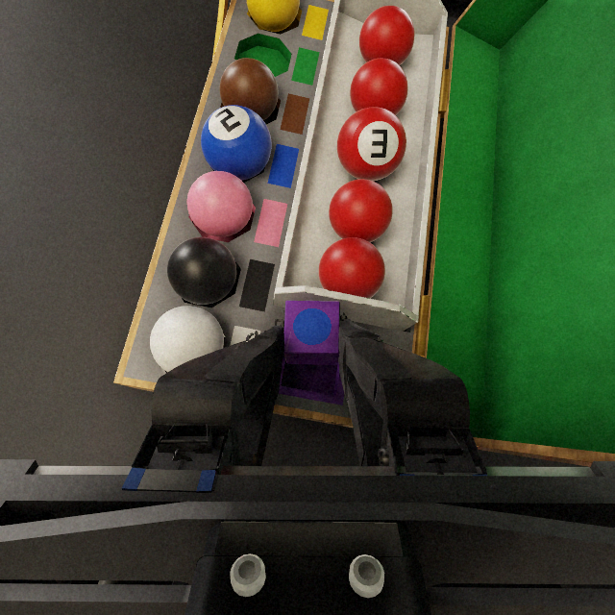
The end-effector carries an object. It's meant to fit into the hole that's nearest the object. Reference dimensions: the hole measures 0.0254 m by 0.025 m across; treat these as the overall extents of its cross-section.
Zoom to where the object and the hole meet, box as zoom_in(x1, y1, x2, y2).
zoom_in(230, 250, 390, 410)
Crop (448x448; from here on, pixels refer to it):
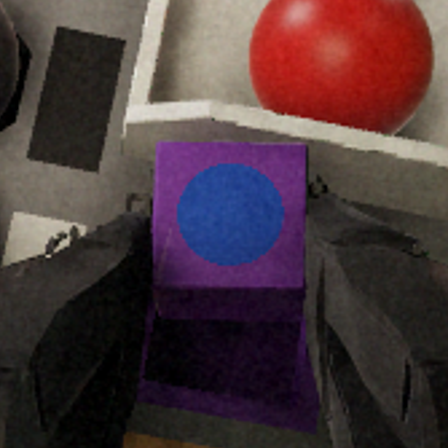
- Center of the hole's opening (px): [232, 316]
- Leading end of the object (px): [231, 252]
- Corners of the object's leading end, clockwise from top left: [165, 185], [300, 188], [300, 322], [159, 319]
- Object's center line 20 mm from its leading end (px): [230, 217]
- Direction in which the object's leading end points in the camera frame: [0.02, 0.33, 0.94]
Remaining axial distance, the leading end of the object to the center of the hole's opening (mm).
Hard to tell when looking along the axis: about 0 to 14 mm. A side view would settle it.
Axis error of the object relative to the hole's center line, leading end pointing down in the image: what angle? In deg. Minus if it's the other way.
4
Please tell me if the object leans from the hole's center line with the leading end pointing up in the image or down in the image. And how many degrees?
Down, 4 degrees
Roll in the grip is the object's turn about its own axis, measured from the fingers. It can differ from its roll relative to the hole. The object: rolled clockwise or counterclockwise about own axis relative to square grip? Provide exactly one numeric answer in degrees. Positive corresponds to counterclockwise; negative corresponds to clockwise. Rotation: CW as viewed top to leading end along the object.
-2
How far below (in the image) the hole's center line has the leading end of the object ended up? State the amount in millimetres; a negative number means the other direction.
-9.5
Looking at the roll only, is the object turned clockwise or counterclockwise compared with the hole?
Counterclockwise
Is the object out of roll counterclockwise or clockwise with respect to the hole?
Counterclockwise
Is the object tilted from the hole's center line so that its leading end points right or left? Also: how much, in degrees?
Right, 8 degrees
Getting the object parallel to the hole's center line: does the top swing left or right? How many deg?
Right, 8 degrees
